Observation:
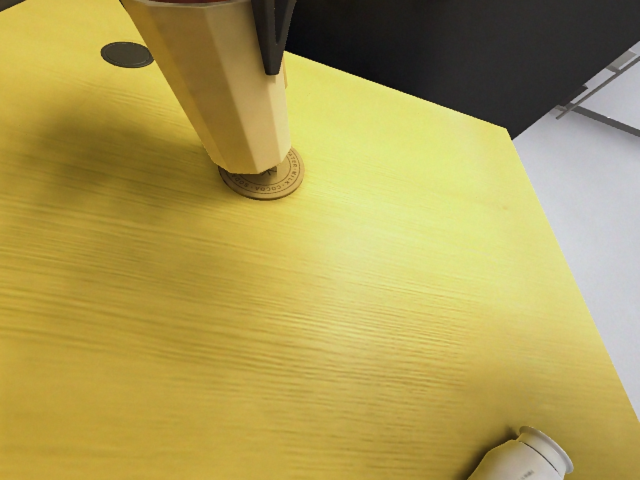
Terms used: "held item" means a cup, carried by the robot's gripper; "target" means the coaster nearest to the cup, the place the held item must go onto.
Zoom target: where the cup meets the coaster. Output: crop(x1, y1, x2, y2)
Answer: crop(100, 0, 380, 280)
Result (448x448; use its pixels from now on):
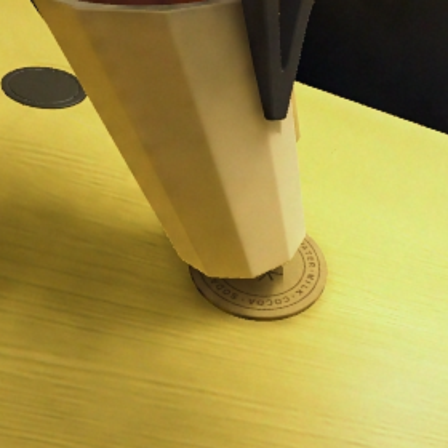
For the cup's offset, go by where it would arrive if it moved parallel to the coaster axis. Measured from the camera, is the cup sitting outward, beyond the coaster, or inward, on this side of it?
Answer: Inward
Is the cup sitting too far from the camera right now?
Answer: No
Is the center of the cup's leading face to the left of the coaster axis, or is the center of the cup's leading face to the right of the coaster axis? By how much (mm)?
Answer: Left, 10.7 mm
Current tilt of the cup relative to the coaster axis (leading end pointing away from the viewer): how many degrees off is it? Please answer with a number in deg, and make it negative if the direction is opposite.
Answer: -6
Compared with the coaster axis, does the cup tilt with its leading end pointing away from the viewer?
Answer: No
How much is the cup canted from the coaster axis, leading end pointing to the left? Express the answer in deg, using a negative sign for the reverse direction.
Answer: -10
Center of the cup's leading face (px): (243, 236)
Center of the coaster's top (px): (261, 261)
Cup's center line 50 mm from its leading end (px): (214, 147)
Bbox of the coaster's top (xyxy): [187, 214, 327, 317]
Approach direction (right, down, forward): [-0.22, 0.40, 0.89]
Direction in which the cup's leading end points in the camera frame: [-0.02, 0.48, 0.88]
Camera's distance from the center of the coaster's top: 25.0 cm
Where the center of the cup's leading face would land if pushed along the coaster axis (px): (246, 263)
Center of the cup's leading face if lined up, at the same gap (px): (259, 234)
